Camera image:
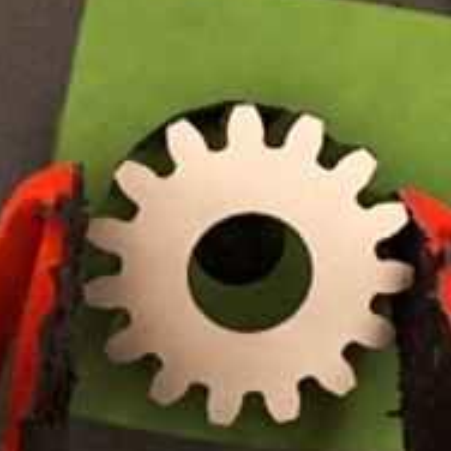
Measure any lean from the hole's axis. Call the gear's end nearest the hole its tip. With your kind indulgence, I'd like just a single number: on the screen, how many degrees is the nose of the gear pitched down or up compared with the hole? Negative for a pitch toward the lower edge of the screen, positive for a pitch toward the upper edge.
+3°
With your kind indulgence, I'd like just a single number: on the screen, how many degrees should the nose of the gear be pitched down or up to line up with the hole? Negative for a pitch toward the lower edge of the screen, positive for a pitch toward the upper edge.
-3°
